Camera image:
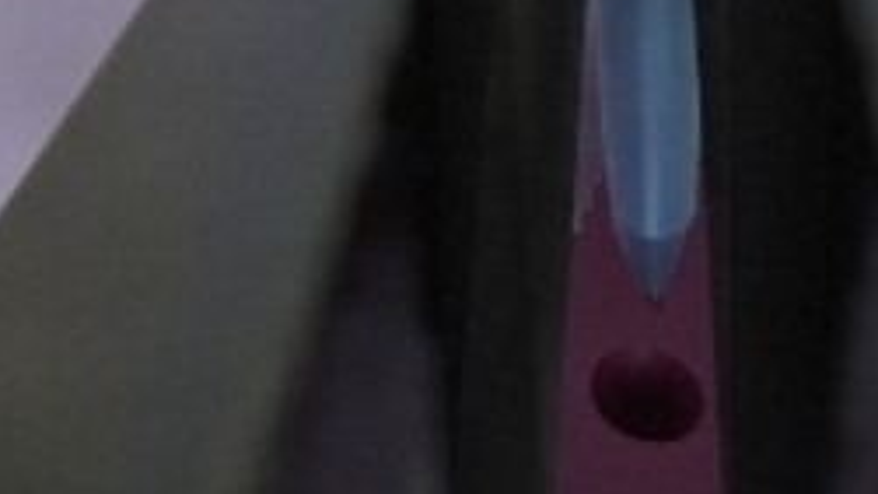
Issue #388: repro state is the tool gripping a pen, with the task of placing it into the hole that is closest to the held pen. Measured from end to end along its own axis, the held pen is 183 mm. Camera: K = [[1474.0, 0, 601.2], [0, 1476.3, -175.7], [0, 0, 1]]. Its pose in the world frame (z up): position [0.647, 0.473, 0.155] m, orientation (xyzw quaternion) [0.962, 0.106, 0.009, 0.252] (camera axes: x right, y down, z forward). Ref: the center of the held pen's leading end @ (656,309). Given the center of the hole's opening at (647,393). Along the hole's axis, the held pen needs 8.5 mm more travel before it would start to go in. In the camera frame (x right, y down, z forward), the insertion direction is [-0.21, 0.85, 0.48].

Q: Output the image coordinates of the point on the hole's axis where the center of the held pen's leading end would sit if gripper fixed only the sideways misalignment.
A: (673,316)

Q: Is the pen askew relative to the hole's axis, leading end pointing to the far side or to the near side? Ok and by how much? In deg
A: Near side, 1 deg

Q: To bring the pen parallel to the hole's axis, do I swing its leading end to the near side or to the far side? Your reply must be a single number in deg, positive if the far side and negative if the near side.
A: 1

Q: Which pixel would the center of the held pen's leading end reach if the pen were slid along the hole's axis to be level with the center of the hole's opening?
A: (631,386)

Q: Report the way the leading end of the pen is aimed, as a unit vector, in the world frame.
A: [0.26, -0.96, 0.09]

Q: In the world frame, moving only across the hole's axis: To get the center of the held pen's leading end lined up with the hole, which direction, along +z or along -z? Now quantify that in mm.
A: +z, 0.4 mm

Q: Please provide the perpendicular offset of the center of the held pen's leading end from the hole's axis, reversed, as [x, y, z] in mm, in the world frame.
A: [1.2, 0.0, 0.4]

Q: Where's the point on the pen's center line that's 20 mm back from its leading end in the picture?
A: (645,81)

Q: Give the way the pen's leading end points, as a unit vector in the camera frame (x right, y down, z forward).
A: [0.06, 0.91, 0.41]

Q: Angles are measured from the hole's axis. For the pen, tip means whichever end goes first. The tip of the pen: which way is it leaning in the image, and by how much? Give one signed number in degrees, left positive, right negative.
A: -16°

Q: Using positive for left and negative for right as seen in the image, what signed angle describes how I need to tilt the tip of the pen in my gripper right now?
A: 16°
